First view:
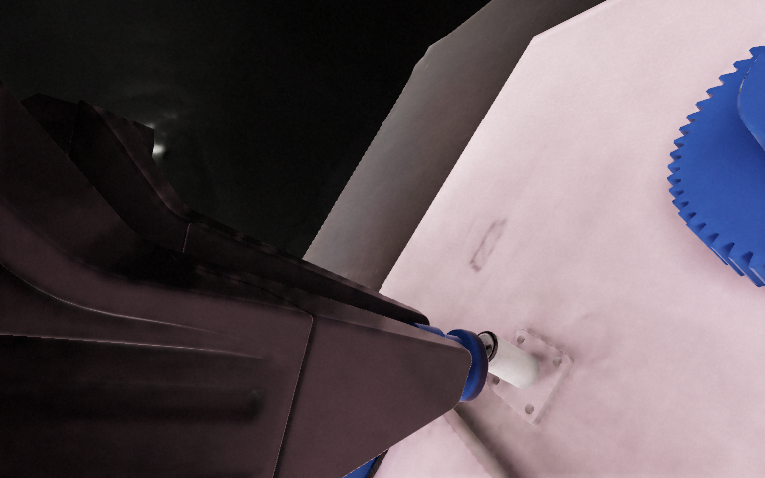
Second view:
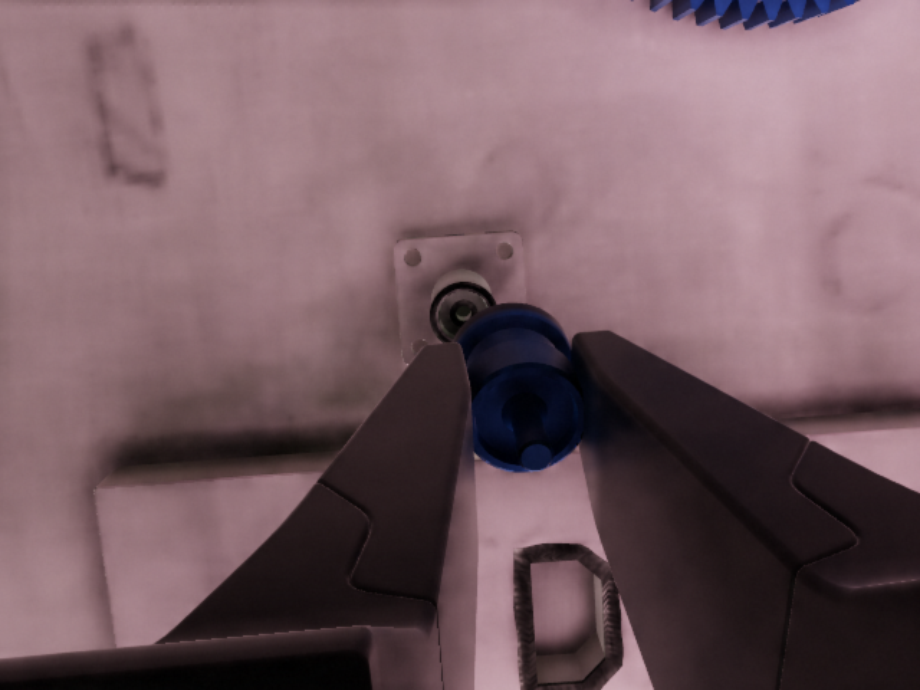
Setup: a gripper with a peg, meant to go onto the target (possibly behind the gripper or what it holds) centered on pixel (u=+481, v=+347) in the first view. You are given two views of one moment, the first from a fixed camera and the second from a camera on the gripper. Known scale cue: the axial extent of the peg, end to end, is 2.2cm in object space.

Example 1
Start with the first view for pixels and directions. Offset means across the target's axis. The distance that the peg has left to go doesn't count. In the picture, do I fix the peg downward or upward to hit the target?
Fix it upward in the picture.

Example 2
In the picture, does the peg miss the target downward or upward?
It misses downward in the picture.

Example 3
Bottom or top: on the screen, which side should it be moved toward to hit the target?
top

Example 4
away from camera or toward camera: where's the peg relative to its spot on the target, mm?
toward camera, 4 mm

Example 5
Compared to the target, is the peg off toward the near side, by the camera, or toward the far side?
Toward the near side, 4 mm.

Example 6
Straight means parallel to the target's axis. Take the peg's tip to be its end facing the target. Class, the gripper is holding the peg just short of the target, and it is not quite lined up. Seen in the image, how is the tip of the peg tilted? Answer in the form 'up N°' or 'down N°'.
up 15°

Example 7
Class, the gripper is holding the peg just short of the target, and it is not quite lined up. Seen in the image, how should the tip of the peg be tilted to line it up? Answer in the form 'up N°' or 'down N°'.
down 15°

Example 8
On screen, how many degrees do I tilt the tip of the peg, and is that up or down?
15°, down
